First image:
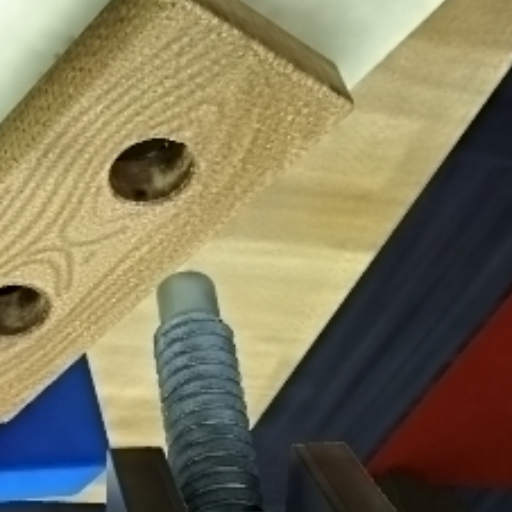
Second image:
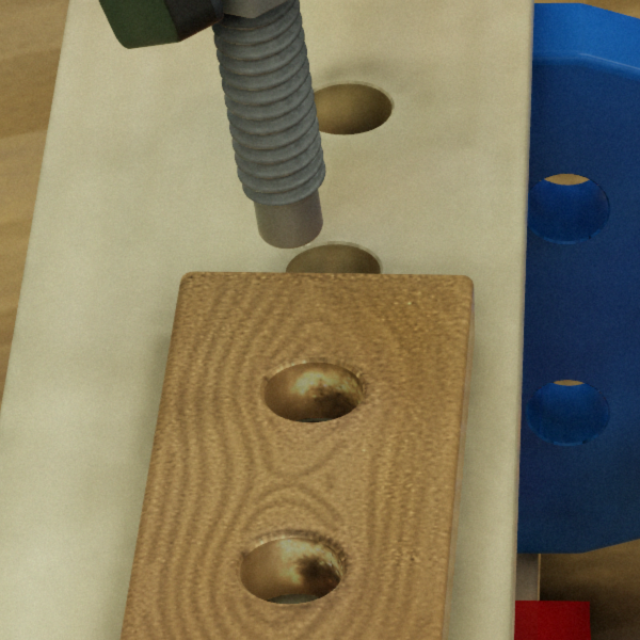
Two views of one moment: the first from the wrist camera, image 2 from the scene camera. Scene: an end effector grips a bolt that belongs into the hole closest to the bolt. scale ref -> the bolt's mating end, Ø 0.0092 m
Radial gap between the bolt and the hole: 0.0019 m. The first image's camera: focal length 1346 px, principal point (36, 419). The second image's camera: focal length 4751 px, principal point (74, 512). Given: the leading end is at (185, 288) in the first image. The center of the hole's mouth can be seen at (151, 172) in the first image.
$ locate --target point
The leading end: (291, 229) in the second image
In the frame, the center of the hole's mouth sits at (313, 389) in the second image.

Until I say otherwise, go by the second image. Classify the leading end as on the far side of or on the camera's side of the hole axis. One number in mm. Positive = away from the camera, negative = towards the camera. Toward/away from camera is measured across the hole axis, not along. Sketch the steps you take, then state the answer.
The second image: leading end at (291, 229), hole at (313, 389)
The first image: leading end at (185, 288), hole at (151, 172)
Let g be the gap along the axis, d the offset away from the second image's camera, and s the offset to the right in the second image
s ≈ -1.8 mm
In the second image it looks 20.8 mm out along the axis: 0.79 g + 0.61 d = 20.8
In the first image it looks 17.0 mm out along the axis: 0.71 g - 0.45 d + 0.53 s = 17.0
Solving: g = 25.8 mm, d = 0.7 mm
=> 0.7
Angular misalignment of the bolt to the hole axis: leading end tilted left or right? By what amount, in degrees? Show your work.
Leading end at (291, 229)
30 mm back along its center line: (261, 48)
If it were straight, that would be at (281, 34)
The difference has a component of 20.6 px left
At about 8.02 px/mm, that's 20.6 / 8.02 = 2.6 mm
Its rear end leans asin(2.6 / 30) = 5° that way, so its leading end points right
=> 5 degrees right
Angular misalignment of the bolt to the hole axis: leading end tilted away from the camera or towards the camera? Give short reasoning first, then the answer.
If it were straight, the bolt would be seen about 54° from end-on
It's seen about 49° from end-on
Its rear end leans 54 - 49 = 5° towards the camera, so its leading end points away from the camera
=> away
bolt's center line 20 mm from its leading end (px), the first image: (202, 402)
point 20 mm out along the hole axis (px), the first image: (181, 266)
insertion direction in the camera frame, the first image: [-0.17, -0.79, 0.58]
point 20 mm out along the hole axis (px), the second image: (307, 267)
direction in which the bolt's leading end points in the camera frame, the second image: [0.16, 0.71, 0.69]
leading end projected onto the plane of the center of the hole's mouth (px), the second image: (299, 386)
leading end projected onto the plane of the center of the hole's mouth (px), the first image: (145, 165)
